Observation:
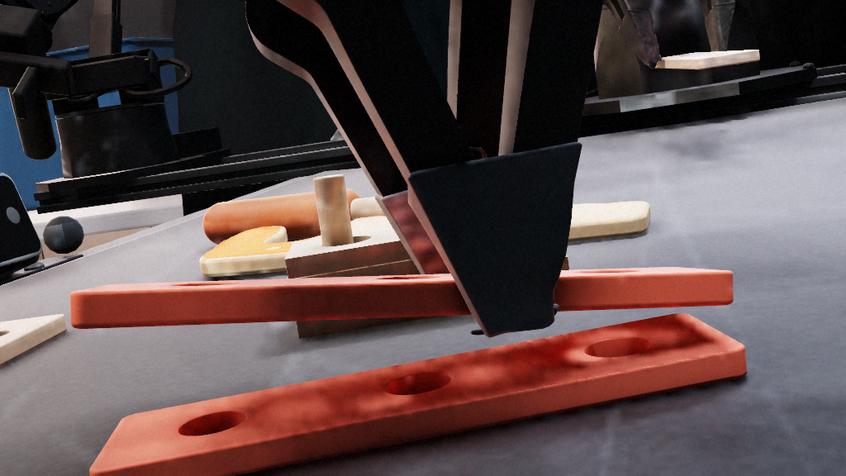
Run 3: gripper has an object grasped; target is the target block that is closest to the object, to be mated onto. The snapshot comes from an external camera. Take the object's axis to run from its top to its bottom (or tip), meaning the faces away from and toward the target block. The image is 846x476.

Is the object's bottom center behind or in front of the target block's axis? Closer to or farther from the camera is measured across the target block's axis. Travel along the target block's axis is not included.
Behind
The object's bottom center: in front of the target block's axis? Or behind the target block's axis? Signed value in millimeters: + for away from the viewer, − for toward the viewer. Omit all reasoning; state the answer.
1.7
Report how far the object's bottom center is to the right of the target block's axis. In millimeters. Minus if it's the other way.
0.4
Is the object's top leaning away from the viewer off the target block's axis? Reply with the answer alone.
Yes
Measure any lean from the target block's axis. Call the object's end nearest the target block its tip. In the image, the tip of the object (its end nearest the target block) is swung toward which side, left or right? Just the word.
left
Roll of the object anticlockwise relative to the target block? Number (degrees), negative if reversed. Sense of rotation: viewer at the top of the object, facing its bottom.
1
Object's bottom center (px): (409, 310)
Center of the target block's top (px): (419, 383)
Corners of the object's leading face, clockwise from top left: (66, 330), (108, 315), (675, 295), (743, 305)
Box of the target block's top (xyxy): [84, 310, 753, 474]
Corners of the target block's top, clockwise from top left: (120, 415), (684, 310), (753, 347), (84, 474)
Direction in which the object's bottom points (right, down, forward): [0.03, 1.00, 0.00]
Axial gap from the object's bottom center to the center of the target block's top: 12.8 mm
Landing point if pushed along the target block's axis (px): (420, 380)
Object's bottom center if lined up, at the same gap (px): (407, 313)
